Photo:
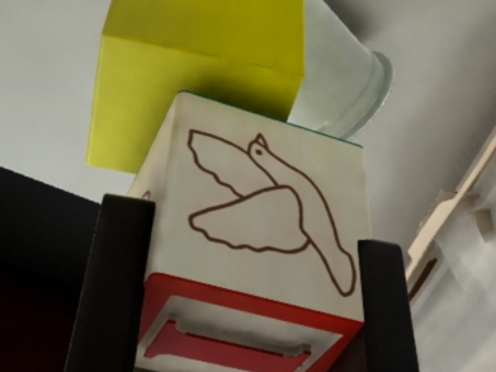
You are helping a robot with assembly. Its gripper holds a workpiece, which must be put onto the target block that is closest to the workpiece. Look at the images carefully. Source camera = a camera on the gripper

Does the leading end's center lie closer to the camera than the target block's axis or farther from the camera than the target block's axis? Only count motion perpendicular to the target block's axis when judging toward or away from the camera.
Farther
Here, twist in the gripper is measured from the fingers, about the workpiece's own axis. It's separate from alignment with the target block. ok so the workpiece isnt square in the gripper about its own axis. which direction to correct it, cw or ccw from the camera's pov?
ccw
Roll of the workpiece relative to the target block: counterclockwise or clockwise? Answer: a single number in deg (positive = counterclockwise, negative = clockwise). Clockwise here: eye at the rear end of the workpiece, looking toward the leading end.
-9
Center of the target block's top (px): (187, 124)
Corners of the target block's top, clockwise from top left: (99, 32), (307, 74), (259, 198), (83, 167)
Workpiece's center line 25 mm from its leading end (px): (229, 322)
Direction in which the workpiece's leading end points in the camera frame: [0.02, -0.70, 0.72]
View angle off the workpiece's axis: 51°
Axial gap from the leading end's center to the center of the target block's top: 2.5 mm
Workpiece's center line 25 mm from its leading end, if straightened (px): (228, 321)
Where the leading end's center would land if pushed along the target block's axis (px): (239, 165)
